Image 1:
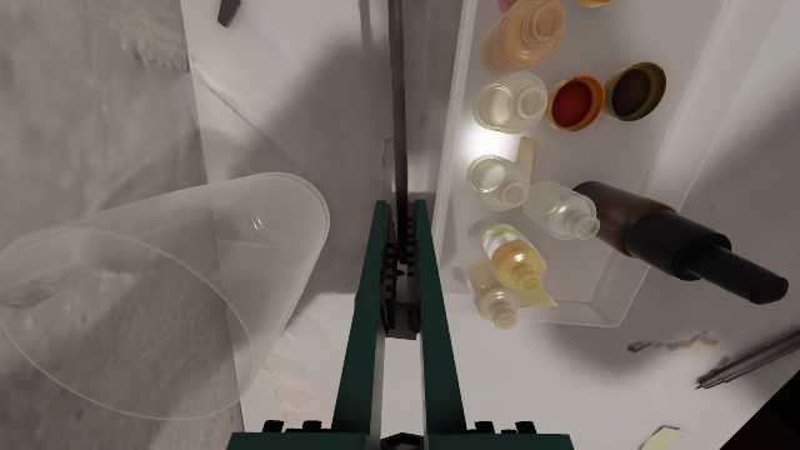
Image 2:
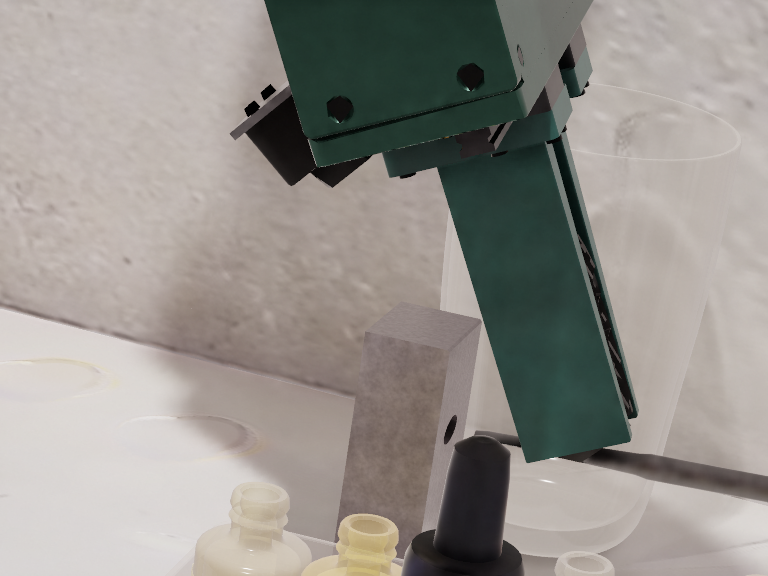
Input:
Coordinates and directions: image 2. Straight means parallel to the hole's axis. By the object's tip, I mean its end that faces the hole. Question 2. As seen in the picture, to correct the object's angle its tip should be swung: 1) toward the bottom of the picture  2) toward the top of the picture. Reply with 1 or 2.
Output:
2
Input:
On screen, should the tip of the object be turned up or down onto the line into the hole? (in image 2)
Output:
up
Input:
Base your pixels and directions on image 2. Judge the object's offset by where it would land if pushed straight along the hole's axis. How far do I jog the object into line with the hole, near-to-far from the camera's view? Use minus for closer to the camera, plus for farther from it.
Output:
+4.7 mm
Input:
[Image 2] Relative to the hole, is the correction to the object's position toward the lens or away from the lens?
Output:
Away from the lens
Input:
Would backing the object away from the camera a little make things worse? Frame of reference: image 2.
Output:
No
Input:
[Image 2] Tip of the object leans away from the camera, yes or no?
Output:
No
